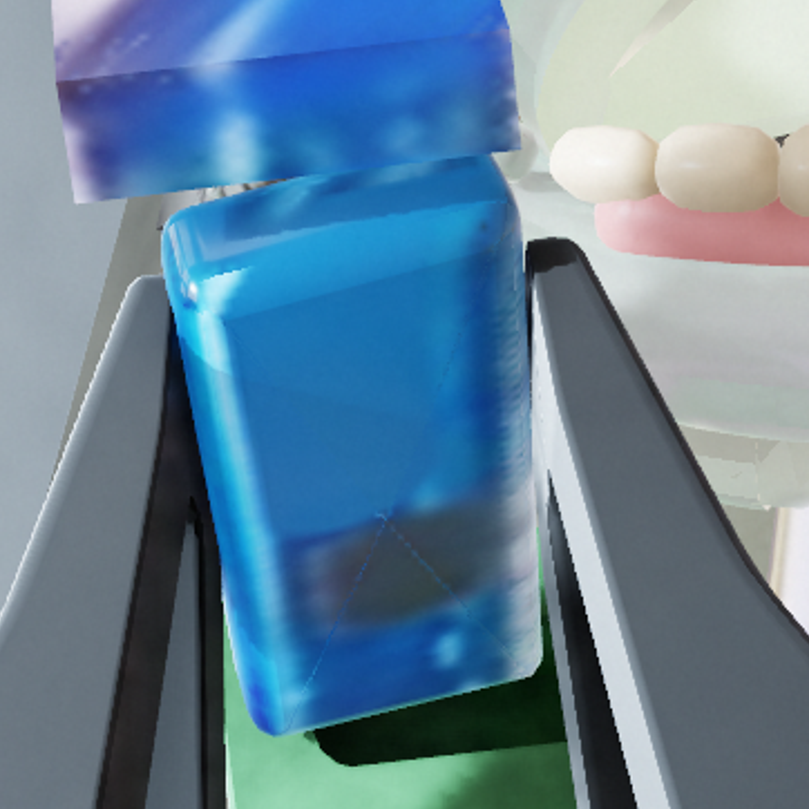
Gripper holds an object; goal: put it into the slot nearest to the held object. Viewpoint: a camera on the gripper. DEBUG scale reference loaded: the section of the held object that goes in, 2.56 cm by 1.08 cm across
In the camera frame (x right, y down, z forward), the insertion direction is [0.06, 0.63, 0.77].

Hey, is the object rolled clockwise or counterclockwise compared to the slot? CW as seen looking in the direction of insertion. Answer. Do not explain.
Counterclockwise
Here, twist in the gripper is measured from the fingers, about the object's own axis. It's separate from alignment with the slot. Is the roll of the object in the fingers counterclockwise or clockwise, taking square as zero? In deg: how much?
Counterclockwise, 13°
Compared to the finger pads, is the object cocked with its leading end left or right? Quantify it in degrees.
Left, 4°
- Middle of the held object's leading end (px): [386, 671]
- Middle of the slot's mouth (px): [467, 687]
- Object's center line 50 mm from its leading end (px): [384, 235]
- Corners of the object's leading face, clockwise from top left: [234, 661], [507, 598], [542, 684], [259, 750]
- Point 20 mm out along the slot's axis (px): [481, 547]
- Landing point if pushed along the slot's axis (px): [386, 683]
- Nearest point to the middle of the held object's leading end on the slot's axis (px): [468, 674]
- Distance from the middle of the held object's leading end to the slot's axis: 6.9 mm
